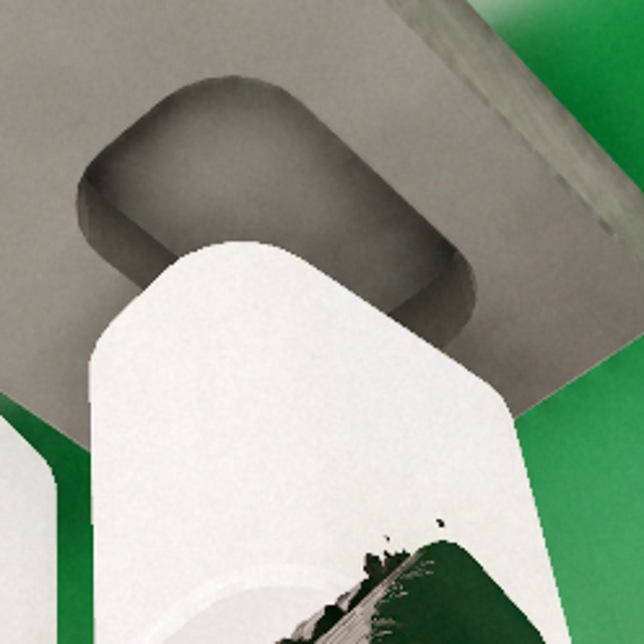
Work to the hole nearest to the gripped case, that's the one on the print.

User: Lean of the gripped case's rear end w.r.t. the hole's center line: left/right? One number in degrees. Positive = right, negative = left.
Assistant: 0

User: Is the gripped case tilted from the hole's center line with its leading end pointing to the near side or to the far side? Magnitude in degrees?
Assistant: 0°

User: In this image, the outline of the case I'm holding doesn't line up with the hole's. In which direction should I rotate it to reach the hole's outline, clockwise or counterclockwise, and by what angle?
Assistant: Clockwise, 7°.

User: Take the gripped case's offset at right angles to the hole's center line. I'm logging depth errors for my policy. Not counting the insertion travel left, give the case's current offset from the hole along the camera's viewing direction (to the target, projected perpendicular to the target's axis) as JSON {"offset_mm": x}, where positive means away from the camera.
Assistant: {"offset_mm": 6}

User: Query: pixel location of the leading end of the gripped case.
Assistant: (307, 398)

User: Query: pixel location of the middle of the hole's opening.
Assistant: (283, 255)

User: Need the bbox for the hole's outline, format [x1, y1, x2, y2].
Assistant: [77, 76, 475, 405]

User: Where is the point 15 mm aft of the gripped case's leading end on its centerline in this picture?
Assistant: (322, 503)

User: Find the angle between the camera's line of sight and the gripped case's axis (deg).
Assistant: 43°

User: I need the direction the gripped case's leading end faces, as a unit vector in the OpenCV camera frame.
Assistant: [-0.11, -0.72, 0.69]

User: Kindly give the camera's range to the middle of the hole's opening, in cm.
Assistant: 18.7 cm

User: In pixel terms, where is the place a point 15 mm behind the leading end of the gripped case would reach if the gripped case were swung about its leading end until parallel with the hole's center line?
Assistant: (323, 503)

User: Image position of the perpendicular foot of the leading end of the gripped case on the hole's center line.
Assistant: (298, 353)

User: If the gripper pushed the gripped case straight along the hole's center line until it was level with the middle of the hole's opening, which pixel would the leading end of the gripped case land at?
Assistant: (292, 299)

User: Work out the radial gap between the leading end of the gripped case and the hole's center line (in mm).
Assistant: 6 mm
